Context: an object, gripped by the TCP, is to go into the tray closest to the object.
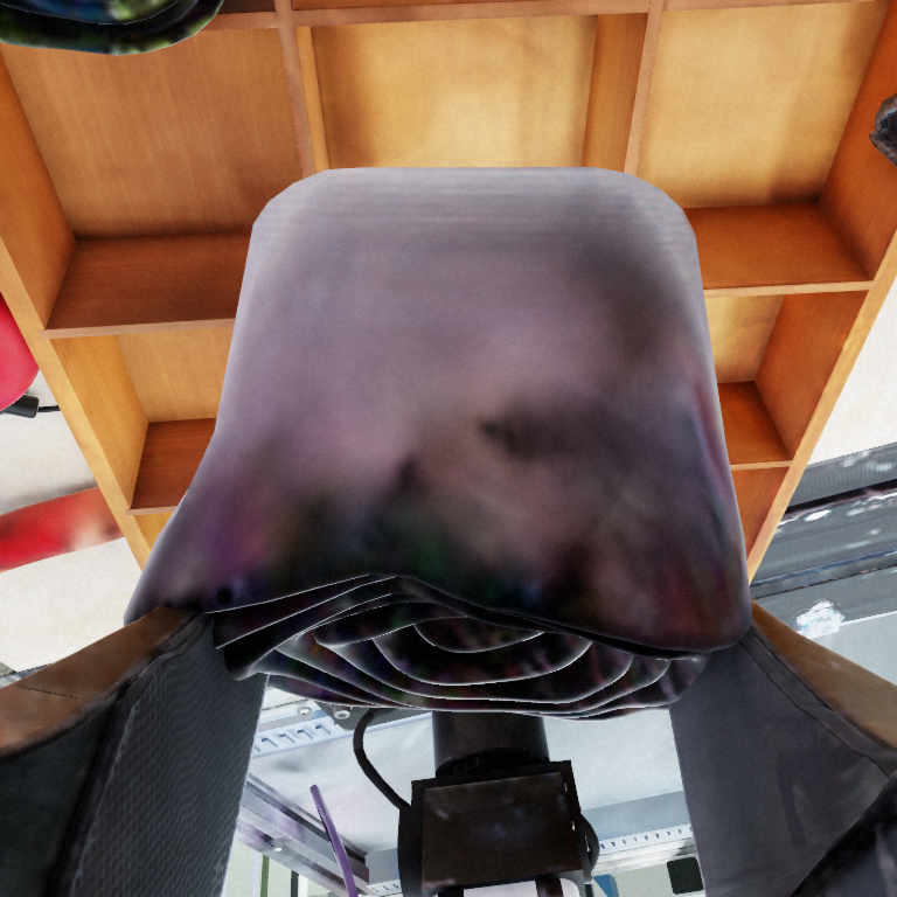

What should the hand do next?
Tilt the object's tail end 9° right and 14° towards the camera, pivoting on its leading end. Move the object 6.5 mm right and 11.9 mm away from the camera. Then slide it straight in.
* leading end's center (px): (468, 320)
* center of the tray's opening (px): (472, 180)
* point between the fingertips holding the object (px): (470, 553)
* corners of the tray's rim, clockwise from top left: (293, 26), (649, 8), (604, 295), (335, 313)
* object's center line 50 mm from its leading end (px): (463, 561)
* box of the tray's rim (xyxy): [293, 8, 649, 313]
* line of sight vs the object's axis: 54°
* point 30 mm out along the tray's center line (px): (485, 247)
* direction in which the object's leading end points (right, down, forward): [0.03, -0.89, 0.46]
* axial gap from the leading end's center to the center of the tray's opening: 69.7 mm
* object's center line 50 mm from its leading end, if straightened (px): (501, 523)
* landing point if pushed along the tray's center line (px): (440, 144)
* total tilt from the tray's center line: 16°
